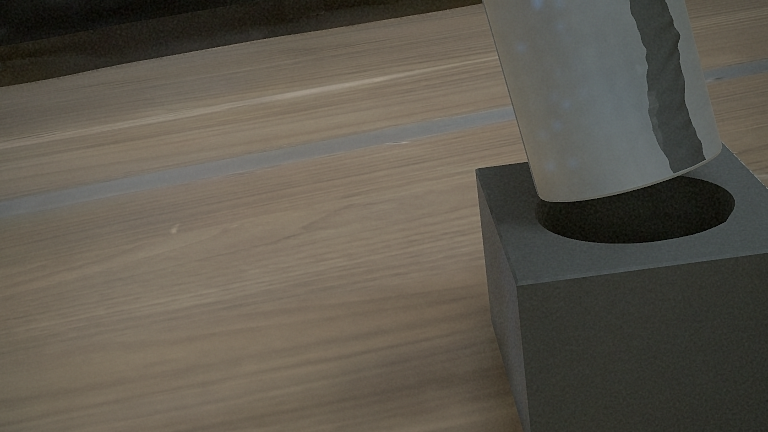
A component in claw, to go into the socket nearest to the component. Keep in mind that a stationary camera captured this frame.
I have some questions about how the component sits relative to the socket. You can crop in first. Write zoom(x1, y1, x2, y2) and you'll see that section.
zoom(398, 0, 768, 370)
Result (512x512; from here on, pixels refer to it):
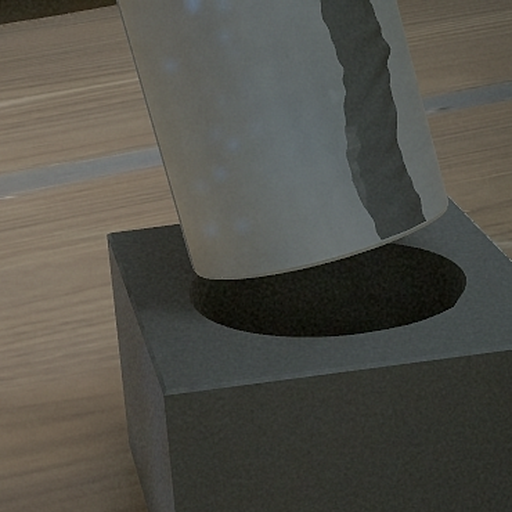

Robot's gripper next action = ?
Tilt the component's tail end 11 deg right and 8 deg toward the camera, pivoting on its leading end. Move the component 3 mm toward the camera. Then guide it straight in.
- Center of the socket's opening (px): (325, 285)
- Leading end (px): (318, 240)
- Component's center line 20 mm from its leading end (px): (288, 131)
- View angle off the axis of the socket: 70 deg
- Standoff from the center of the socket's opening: 7 mm
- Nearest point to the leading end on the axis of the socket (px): (323, 246)
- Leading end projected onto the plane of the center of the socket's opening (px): (321, 280)
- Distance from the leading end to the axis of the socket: 3 mm
